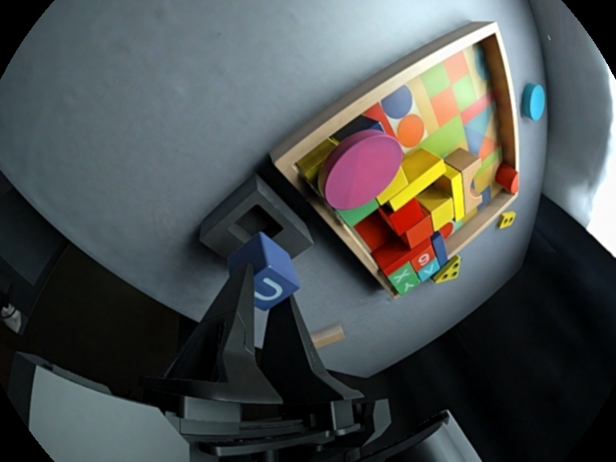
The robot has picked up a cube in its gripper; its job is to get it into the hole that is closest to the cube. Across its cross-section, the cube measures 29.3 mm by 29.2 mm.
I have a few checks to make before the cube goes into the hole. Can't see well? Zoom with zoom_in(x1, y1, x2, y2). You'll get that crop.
zoom_in(200, 190, 340, 330)
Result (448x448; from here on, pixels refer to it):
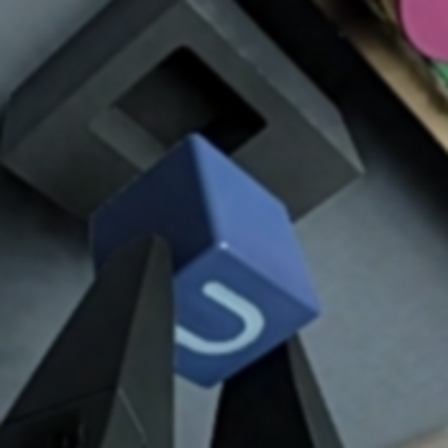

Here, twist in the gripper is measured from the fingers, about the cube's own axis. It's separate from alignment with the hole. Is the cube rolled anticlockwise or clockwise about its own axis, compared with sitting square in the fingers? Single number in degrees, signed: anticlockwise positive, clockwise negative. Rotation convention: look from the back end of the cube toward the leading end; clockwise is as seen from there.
-2

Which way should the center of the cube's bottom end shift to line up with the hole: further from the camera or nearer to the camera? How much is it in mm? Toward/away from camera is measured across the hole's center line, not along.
nearer, 2 mm

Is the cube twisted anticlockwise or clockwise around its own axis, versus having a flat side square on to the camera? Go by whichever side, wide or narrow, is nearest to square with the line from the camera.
anticlockwise

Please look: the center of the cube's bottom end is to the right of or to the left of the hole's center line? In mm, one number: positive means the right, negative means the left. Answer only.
0

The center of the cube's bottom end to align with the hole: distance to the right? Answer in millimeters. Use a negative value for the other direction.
0

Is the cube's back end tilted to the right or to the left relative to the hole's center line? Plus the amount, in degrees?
right, 3°

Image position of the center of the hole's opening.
(179, 124)

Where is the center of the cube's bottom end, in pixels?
(188, 211)

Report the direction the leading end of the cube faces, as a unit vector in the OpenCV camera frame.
[-0.30, -0.60, 0.74]

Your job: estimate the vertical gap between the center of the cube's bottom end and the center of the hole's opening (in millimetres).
27 mm

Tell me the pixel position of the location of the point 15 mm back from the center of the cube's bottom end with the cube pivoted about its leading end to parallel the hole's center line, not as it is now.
(195, 265)

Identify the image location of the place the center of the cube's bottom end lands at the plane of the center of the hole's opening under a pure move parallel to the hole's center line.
(178, 132)

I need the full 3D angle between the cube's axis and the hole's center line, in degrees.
3°
